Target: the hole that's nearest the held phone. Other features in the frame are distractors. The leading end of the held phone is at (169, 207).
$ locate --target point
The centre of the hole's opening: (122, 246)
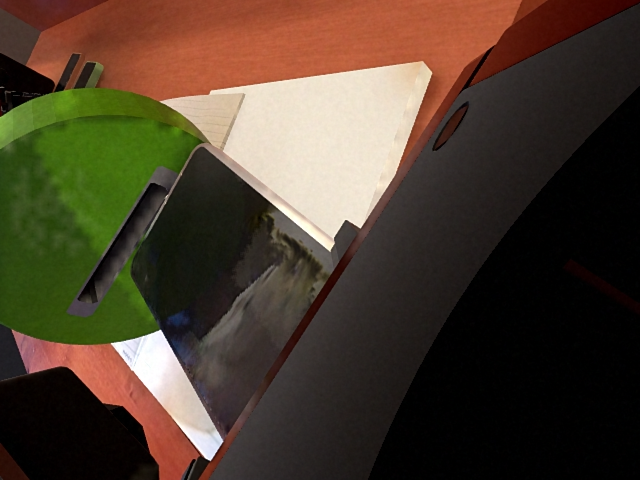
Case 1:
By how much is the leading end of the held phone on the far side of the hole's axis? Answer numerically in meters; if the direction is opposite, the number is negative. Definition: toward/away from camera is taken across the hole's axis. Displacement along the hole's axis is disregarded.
-0.018

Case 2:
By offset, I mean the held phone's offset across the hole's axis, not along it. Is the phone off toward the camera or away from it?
toward

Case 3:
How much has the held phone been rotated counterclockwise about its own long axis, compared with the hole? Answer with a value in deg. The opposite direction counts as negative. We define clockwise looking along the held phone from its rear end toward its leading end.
1

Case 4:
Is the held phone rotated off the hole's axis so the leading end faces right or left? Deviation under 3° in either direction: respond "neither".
Left

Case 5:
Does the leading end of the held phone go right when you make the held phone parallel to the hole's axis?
Yes

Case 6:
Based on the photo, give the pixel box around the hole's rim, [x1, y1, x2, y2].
[76, 181, 170, 304]

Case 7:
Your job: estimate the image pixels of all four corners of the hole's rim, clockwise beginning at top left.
(151, 181), (170, 189), (96, 304), (76, 300)

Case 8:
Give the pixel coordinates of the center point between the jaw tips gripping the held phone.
(300, 378)

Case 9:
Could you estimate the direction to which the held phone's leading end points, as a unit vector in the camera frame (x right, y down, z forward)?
[-0.58, -0.48, 0.65]

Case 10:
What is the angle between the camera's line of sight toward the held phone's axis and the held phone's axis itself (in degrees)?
33

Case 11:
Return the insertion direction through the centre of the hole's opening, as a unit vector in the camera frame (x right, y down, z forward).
[-0.48, -0.54, 0.69]

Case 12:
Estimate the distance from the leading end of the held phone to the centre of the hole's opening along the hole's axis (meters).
0.009

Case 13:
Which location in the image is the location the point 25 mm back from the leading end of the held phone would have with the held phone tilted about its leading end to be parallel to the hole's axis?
(183, 234)

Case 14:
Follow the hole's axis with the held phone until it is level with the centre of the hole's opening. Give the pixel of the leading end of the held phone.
(165, 199)
